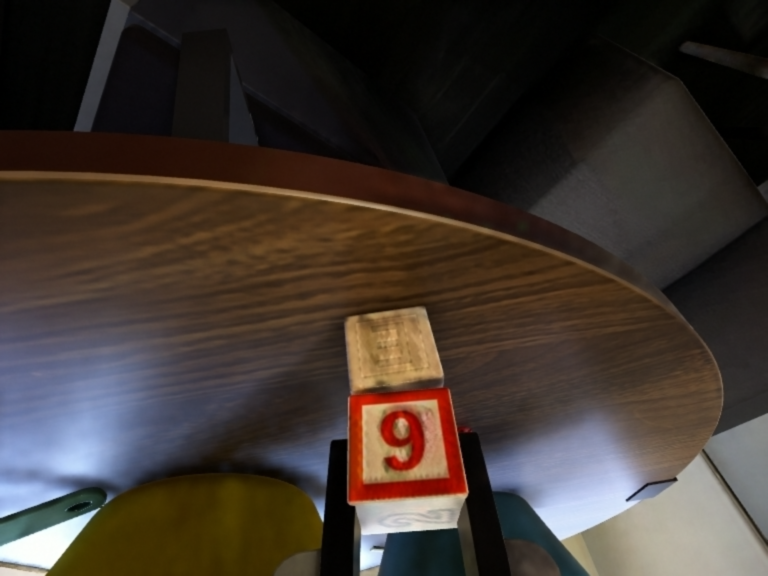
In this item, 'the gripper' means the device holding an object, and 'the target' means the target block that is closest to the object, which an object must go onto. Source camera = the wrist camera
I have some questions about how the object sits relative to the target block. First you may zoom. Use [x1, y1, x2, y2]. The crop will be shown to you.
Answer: [280, 350, 480, 550]
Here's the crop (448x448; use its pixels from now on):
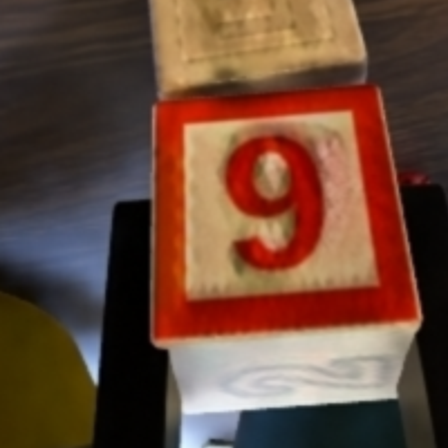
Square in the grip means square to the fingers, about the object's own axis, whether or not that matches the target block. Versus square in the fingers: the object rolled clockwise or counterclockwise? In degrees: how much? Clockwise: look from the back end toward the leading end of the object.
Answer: 2° counterclockwise
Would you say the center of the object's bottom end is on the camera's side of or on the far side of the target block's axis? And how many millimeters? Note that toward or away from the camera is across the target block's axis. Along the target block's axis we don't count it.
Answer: 0.3 mm to the far side
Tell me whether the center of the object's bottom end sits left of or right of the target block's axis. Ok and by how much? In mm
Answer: 0.1 mm left
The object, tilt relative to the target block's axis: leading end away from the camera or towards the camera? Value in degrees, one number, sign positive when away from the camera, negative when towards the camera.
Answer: 1
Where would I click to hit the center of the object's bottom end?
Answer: (269, 143)
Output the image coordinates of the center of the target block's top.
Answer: (267, 126)
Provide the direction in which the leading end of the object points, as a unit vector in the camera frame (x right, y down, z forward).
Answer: [-0.05, -0.72, 0.70]
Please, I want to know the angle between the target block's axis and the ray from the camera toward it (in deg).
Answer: 63
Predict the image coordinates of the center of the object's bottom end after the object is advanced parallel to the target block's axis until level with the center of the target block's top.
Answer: (266, 127)
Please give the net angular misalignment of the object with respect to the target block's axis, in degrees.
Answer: 5
